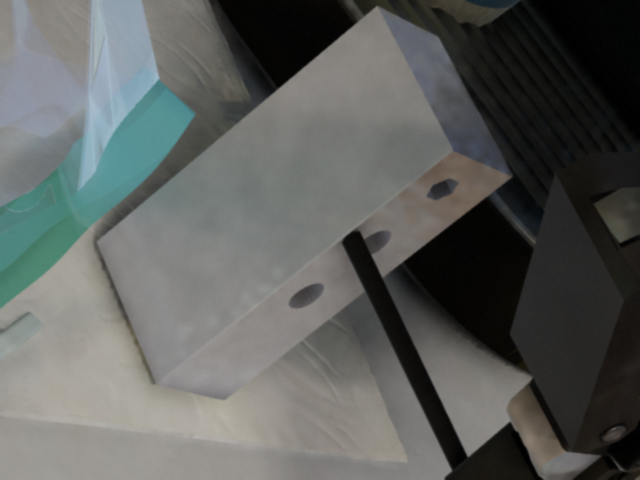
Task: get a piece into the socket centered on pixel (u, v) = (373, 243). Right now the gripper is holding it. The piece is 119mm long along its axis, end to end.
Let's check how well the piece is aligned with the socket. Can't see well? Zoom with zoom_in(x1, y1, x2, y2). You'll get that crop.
zoom_in(260, 160, 430, 330)
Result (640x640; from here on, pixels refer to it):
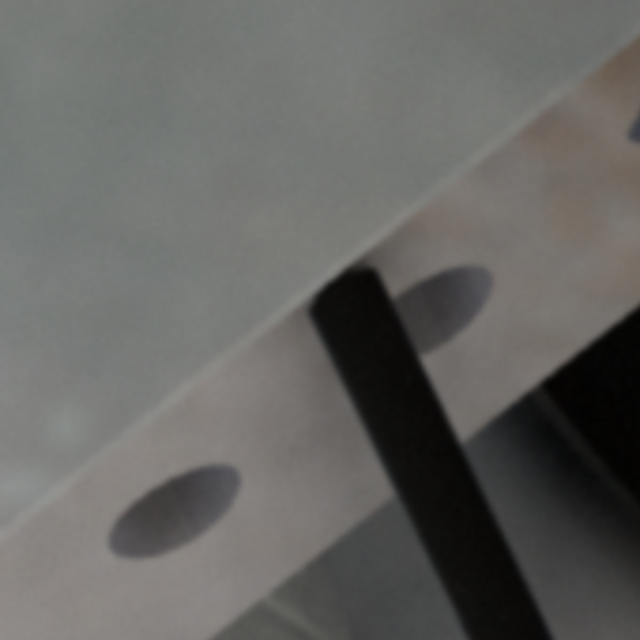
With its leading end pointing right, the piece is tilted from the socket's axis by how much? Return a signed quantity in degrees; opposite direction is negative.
0.2
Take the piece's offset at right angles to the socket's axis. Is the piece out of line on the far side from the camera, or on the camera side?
On the camera side, 7.3 mm.
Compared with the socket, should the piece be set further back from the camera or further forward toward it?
Further back
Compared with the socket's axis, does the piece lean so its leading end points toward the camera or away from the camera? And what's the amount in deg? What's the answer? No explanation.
away, 0.7 degrees
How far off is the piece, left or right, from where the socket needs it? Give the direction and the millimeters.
3.9 mm left
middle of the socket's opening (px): (428, 314)
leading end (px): (344, 294)
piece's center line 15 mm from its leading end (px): (444, 501)
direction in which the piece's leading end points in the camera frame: [-0.37, -0.79, 0.49]
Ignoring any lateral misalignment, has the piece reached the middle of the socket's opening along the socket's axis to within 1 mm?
yes
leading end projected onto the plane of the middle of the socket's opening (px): (342, 290)
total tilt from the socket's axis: 0.7 degrees
